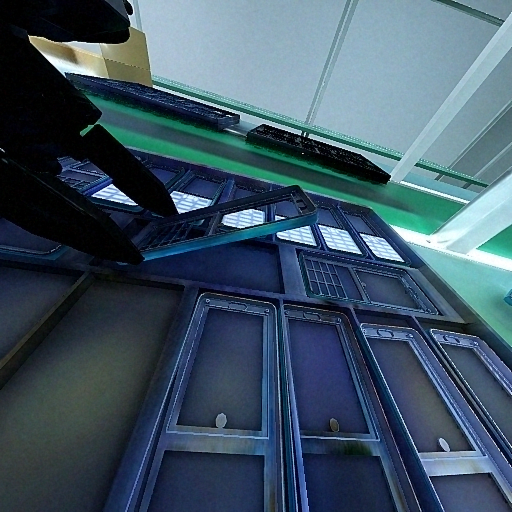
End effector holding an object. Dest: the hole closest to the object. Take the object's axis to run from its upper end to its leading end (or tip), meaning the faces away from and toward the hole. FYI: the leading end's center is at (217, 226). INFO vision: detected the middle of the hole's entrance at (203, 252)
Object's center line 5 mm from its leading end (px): (215, 220)
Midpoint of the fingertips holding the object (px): (163, 238)
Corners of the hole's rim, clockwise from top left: (84, 264), (134, 216), (279, 244), (285, 294)
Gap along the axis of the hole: 30.9 mm
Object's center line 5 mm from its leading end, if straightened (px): (218, 221)
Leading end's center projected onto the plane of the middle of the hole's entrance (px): (215, 256)

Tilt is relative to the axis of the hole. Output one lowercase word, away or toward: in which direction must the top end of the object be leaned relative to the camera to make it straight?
toward

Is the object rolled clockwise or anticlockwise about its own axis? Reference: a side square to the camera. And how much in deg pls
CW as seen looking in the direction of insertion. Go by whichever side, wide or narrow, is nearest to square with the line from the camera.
20° clockwise

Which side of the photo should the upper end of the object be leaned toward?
The right.

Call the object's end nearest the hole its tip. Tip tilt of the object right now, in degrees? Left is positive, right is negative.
-25°

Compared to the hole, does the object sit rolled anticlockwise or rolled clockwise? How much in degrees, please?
1° anticlockwise

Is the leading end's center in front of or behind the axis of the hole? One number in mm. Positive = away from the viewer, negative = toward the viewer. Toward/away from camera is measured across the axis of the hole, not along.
-4.3
